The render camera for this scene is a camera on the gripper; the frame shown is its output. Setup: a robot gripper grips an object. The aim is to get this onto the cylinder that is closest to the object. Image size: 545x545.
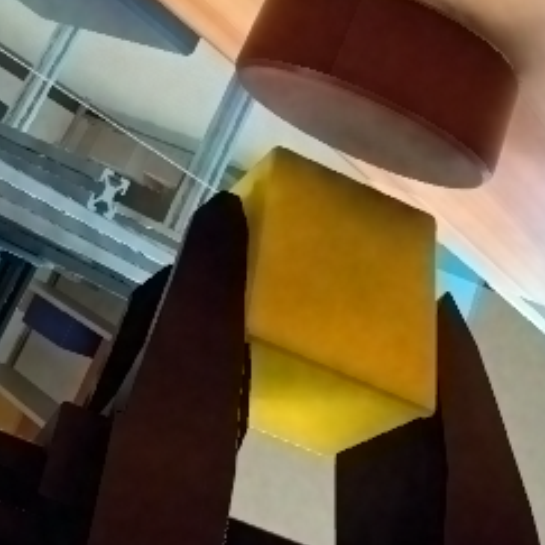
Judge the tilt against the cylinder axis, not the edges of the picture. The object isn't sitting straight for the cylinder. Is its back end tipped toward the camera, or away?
Toward
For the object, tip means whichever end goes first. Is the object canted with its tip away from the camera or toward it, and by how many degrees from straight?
Tip away from the camera, 23.9°
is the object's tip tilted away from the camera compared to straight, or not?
yes
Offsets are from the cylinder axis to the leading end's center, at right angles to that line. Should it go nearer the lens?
Yes
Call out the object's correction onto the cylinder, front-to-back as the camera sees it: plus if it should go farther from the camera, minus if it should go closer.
-17.0 mm
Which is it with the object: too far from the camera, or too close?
Too far from the camera, 17.0 mm.
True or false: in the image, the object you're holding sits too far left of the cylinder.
True
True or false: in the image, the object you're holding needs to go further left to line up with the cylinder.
False
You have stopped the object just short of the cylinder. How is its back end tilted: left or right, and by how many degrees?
Right, 13.2°
